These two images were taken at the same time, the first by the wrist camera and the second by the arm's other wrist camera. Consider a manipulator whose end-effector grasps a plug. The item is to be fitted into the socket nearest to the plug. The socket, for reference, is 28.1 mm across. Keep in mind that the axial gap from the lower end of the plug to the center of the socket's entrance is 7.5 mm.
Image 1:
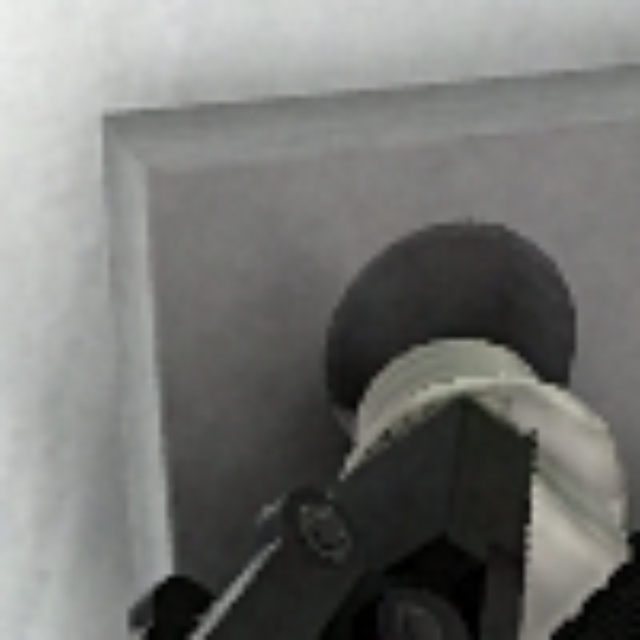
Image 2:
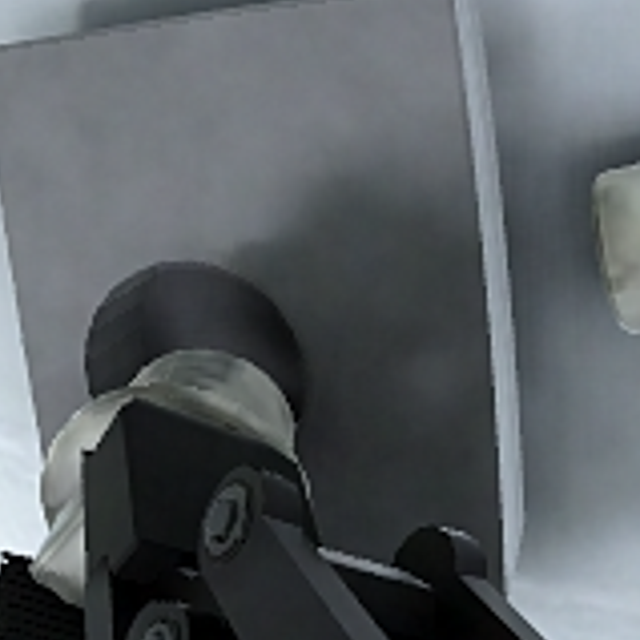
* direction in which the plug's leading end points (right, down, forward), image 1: [-0.20, -0.25, 0.95]

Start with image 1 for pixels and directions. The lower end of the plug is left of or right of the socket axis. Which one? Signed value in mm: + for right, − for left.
-3

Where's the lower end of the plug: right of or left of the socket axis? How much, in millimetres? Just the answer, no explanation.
left, 3 mm
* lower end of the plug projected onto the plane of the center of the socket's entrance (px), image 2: (230, 400)
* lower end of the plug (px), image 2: (209, 422)
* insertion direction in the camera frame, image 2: [0.38, -0.13, 0.92]

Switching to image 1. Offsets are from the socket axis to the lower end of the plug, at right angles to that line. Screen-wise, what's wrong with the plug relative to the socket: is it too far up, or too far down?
It's too far down on the screen.

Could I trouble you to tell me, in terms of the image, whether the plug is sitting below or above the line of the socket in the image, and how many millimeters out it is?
Below, 5 mm

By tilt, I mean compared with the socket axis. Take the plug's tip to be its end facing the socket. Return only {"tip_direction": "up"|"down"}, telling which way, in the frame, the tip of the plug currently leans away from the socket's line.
{"tip_direction": "up"}

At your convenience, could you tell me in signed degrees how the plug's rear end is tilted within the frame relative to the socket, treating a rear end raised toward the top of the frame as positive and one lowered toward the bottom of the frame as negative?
-6°
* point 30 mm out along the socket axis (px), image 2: (81, 469)

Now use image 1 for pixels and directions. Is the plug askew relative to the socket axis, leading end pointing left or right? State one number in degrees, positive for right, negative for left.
+11

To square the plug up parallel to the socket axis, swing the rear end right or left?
right
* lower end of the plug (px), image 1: (450, 420)
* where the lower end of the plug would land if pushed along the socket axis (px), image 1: (425, 394)
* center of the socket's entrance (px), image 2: (191, 375)
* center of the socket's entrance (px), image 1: (453, 350)

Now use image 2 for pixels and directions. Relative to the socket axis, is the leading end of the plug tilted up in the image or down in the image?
up

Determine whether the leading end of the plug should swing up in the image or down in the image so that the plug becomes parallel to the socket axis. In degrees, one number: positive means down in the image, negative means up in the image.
+10
